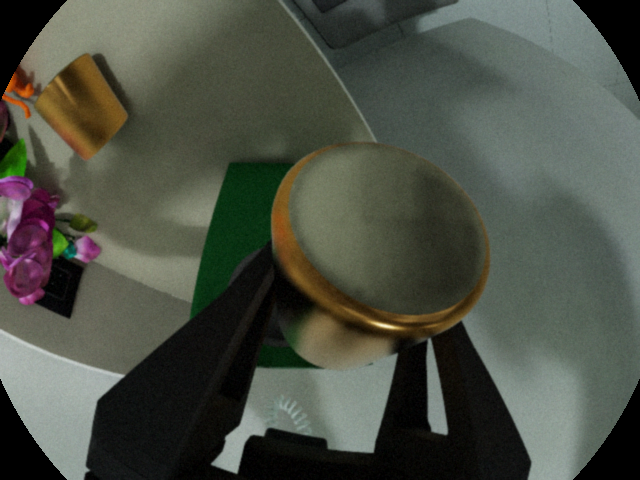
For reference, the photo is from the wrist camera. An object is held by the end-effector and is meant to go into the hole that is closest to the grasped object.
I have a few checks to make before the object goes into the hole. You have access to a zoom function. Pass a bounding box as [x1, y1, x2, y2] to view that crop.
[210, 160, 530, 480]
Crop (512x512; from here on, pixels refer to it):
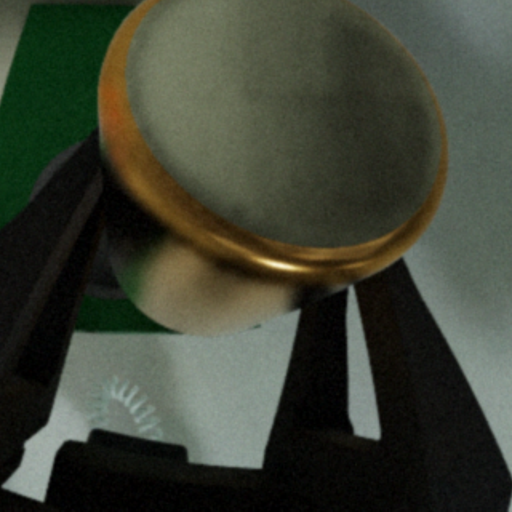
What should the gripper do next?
Shift the object 29 mm left and 13 mm farther from the camera. Then guide it straight in.
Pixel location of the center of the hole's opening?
(114, 210)
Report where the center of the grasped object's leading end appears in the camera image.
(209, 235)
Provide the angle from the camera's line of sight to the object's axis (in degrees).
19.8
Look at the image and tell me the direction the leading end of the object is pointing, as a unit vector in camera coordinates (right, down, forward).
[-0.10, 0.54, 0.84]
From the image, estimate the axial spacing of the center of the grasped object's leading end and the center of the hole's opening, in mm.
31
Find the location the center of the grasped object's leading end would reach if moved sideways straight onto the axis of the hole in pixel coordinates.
(111, 170)
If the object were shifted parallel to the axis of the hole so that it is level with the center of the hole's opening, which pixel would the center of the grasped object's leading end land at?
(190, 263)
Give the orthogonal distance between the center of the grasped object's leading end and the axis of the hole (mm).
31
